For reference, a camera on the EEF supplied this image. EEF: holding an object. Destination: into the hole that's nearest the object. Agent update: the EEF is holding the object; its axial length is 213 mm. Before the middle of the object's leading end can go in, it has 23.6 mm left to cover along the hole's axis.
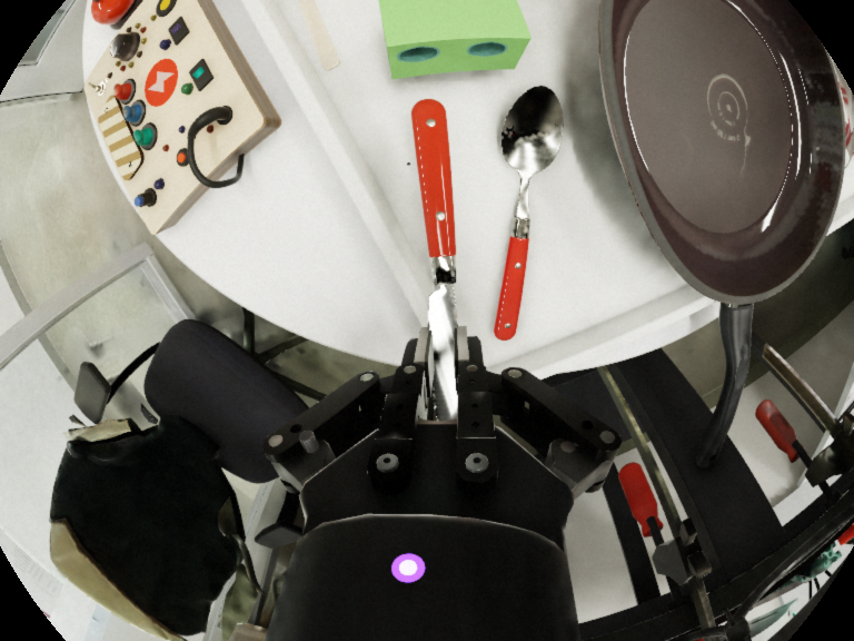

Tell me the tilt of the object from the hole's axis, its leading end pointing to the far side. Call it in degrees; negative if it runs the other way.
-1
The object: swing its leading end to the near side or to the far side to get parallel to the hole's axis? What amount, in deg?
Far side, 1°
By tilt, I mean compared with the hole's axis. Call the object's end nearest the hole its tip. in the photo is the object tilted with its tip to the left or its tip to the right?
right
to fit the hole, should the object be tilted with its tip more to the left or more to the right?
left
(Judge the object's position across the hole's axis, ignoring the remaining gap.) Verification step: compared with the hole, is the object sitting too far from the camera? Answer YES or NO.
YES
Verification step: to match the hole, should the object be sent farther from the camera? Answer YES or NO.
NO
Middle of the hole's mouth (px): [418, 54]
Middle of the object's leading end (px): [427, 99]
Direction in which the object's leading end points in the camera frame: [-0.09, -0.97, -0.21]
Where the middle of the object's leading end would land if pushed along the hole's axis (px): [420, 65]
